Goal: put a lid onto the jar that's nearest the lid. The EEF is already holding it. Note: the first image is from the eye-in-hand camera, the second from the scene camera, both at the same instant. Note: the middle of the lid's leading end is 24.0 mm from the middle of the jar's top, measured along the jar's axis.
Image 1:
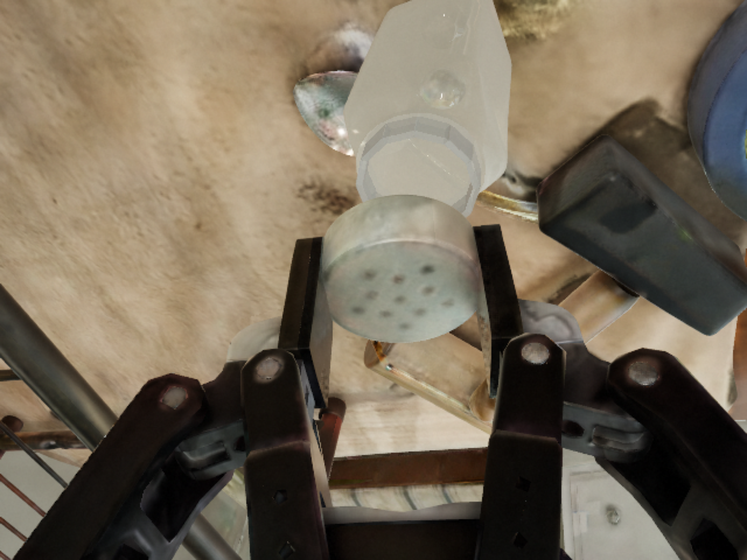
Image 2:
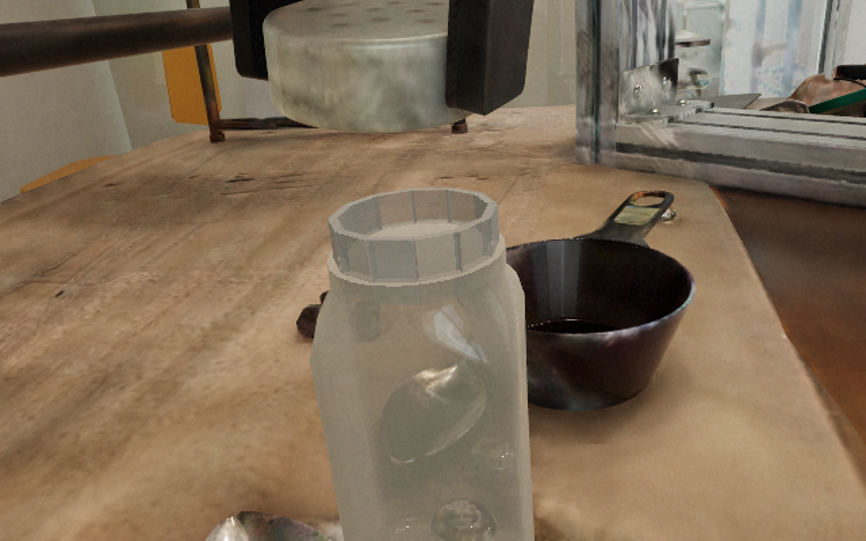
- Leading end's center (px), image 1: [399, 251]
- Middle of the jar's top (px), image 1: [416, 186]
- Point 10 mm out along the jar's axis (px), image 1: [412, 207]
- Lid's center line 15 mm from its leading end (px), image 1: [400, 294]
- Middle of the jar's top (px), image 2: [412, 210]
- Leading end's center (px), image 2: [380, 97]
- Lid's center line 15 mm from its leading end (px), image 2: [377, 16]
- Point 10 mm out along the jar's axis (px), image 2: [407, 163]
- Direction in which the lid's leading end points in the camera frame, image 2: [-0.01, 0.85, 0.53]
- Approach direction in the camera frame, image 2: [0.08, 0.92, 0.39]
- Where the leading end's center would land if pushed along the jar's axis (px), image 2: [393, 216]
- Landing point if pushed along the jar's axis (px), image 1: [410, 198]
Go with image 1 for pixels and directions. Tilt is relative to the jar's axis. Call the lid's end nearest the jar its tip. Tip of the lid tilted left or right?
Left
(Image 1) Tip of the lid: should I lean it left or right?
Right.
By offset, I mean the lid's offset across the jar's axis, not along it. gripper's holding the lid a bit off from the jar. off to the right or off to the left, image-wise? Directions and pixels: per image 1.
to the left
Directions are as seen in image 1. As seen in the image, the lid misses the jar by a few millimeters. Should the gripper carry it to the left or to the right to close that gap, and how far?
To the right, 1.1 mm
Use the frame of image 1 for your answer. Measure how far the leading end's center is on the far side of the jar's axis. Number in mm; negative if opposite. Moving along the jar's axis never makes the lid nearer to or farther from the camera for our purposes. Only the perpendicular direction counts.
+4.5
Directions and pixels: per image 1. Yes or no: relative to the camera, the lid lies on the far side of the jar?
Yes
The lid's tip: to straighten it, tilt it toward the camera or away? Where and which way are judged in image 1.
Away, by 4°.
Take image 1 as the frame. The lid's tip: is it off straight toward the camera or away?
Toward, by 4°.
